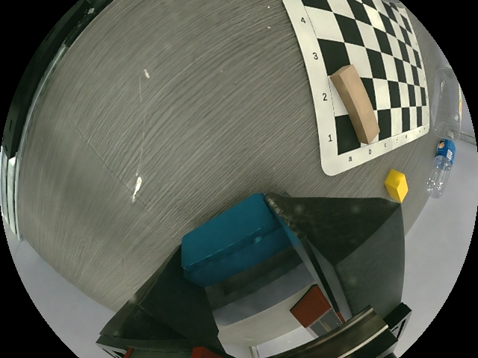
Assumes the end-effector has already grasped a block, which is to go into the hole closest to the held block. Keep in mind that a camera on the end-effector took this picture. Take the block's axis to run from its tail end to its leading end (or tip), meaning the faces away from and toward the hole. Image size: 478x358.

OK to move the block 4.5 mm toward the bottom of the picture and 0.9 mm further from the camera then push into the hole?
Not yet. Swing the block's tail end 9 degrees further from the camera, pivoting on its leading end. Then make that move, and push it straight in.

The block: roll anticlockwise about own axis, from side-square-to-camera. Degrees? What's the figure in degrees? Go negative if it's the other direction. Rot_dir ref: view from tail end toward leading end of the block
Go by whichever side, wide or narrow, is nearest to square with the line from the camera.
-23

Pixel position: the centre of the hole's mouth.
(246,262)

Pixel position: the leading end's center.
(240,249)

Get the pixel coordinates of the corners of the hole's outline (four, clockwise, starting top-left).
(210,266), (276,222), (297,253), (213,301)

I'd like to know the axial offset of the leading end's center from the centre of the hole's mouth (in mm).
12.9 mm

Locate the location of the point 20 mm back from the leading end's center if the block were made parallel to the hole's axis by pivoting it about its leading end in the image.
(220,233)

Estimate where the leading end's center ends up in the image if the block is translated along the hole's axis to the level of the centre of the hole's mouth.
(251,258)
